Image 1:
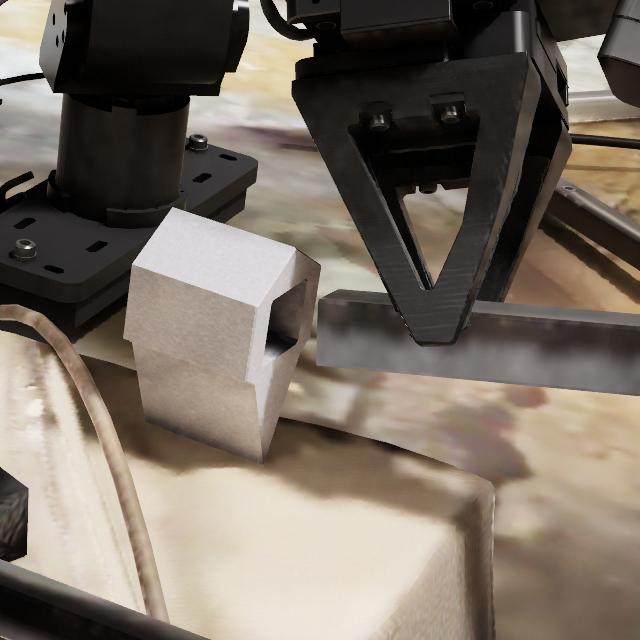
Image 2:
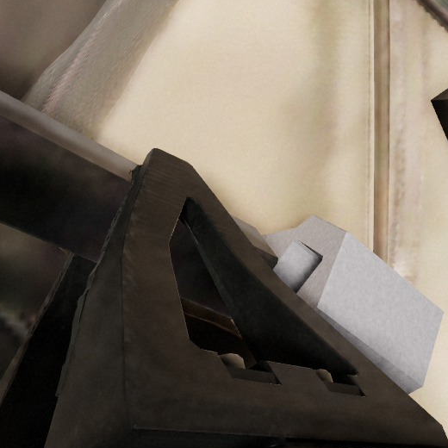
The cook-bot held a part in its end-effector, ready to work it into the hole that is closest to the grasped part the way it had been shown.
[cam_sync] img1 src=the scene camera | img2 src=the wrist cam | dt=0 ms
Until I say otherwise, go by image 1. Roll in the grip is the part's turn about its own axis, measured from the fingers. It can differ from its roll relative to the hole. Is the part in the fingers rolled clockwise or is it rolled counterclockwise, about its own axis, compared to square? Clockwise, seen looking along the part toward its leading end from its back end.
Counterclockwise
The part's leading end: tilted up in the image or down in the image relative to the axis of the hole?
Down
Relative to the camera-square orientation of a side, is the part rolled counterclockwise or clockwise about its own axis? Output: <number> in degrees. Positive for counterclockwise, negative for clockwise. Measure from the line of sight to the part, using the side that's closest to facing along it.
11.2
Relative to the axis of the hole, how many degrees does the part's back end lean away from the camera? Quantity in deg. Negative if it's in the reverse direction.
2.9
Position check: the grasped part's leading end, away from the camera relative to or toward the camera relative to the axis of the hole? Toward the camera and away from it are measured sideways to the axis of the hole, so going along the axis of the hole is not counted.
Away
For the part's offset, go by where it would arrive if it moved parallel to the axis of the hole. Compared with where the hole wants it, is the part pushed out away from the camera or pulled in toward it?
Pushed out
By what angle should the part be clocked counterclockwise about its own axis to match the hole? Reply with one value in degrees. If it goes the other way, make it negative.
10.3
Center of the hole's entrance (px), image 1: [285, 322]
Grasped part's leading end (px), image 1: [328, 326]
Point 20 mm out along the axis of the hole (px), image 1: [345, 343]
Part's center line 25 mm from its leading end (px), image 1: [410, 334]
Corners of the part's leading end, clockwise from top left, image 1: [317, 299], [339, 288], [337, 352], [315, 366]
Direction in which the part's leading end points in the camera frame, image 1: [-0.95, -0.08, 0.30]
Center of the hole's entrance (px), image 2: [284, 279]
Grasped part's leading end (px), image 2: [244, 272]
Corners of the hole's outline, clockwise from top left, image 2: [295, 238], [324, 257], [271, 324], [248, 298]
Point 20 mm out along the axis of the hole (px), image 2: [232, 239]
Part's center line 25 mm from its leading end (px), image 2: [170, 236]
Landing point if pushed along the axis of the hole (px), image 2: [274, 294]
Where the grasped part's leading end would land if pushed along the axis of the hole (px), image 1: [293, 314]
